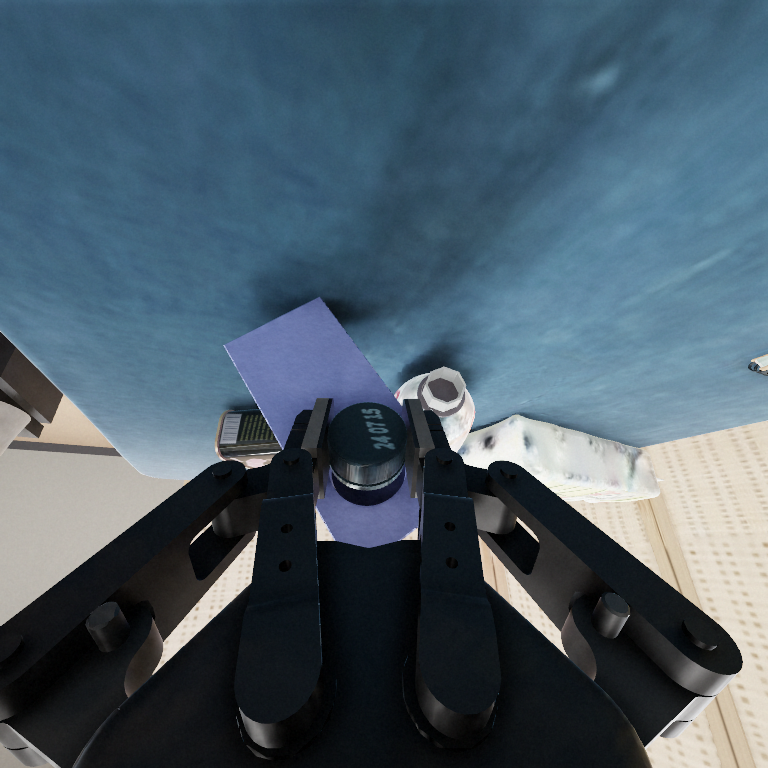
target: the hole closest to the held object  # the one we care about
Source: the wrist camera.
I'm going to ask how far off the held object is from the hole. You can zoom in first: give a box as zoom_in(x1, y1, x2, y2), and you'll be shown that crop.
zoom_in(320, 370, 470, 520)
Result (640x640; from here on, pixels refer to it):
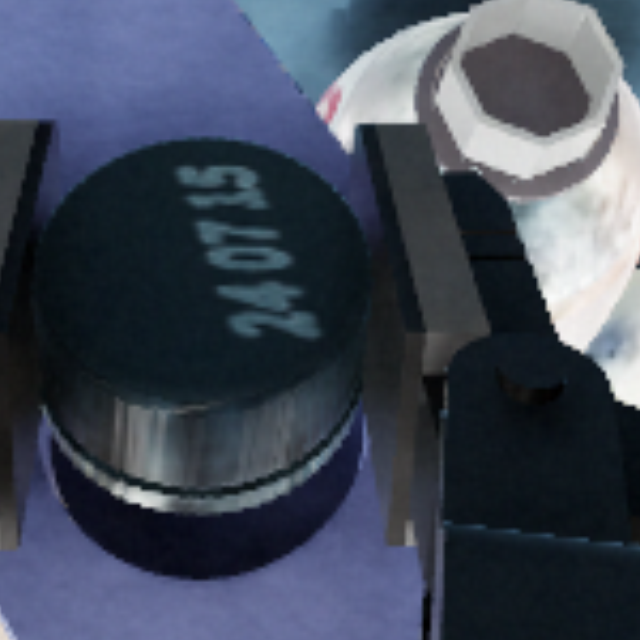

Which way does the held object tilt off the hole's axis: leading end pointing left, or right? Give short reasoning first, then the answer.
Leading end at (202, 366)
10 mm back along its center line: (205, 305)
If it were straight, that would be at (199, 341)
The difference has a component of 4.3 px right
At about 11.06 px/mm, that's 4.3 / 11.06 = 0.4 mm
Its back end leans asin(0.4 / 10) = 2° that way, so its leading end points left
=> Left

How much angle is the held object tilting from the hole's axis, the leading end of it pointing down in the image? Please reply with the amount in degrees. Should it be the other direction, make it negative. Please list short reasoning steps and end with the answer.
Leading end at (202, 366)
10 mm back along its center line: (205, 305)
If it were straight, that would be at (199, 341)
The difference has a component of 37.7 px up in the image
At about 10.89 px/mm, that's 37.7 / 10.89 = 3.5 mm
Its back end leans asin(3.5 / 10) = 20° that way, so its leading end points down in the image
=> 20

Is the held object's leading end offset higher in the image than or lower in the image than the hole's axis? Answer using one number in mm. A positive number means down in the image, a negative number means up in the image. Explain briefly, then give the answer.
Leading end at (202, 366), hole at (205, 404)
Gap along the axis ≈ 10.1 mm
Pushed straight in, it lands at (204, 388)
Its miss has a component of 16.0 px up in the image
Scale that way ≈ 9.85 px/mm
Offset = 16.0 / 9.85 = 1.6 mm
=> -1.6
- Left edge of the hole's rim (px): (36, 403)
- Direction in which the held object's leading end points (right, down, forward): [-0.06, 0.70, 0.71]
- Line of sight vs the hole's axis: 11°
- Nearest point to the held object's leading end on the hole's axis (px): (203, 383)
